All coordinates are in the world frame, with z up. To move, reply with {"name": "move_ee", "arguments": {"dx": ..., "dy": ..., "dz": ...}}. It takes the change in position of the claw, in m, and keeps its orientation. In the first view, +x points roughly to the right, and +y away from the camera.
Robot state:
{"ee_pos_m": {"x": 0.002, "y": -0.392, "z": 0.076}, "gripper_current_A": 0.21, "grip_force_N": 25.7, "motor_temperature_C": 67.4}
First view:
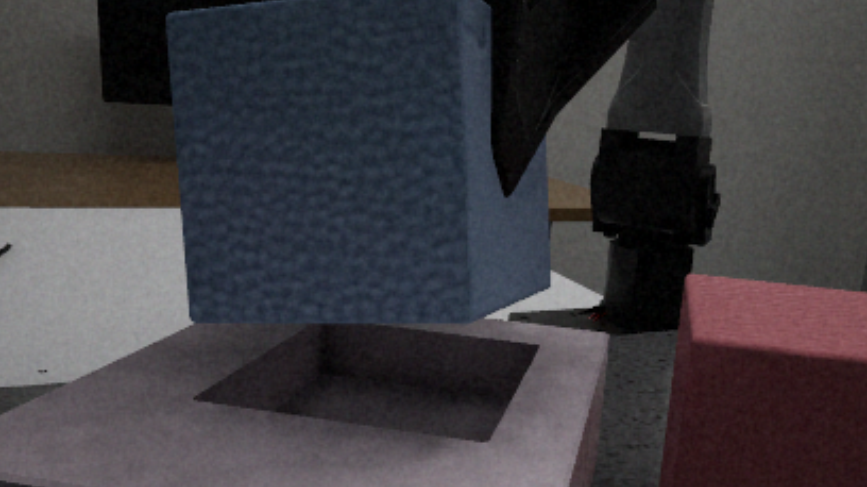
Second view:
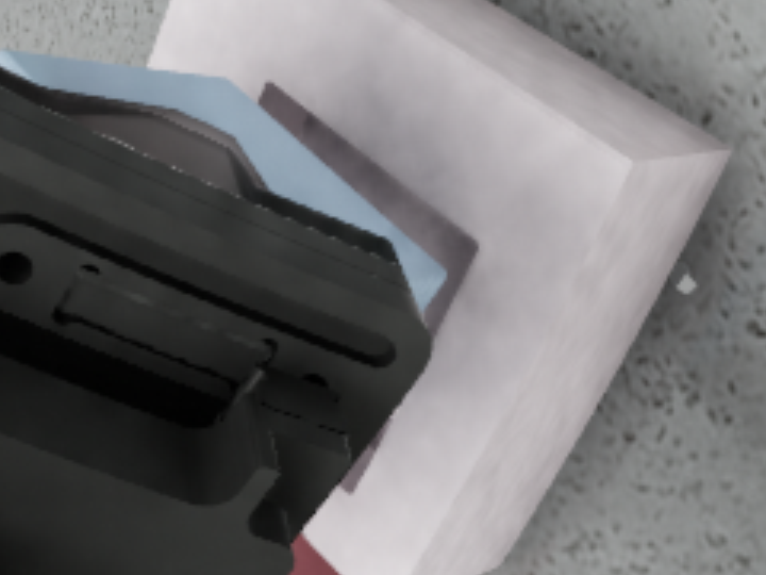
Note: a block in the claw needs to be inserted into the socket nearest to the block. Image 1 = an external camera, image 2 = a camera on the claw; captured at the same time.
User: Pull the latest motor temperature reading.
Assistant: 67.4 C
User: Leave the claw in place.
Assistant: {"name": "move_ee", "arguments": {"dx": 0.000, "dy": 0.000, "dz": 0.000}}
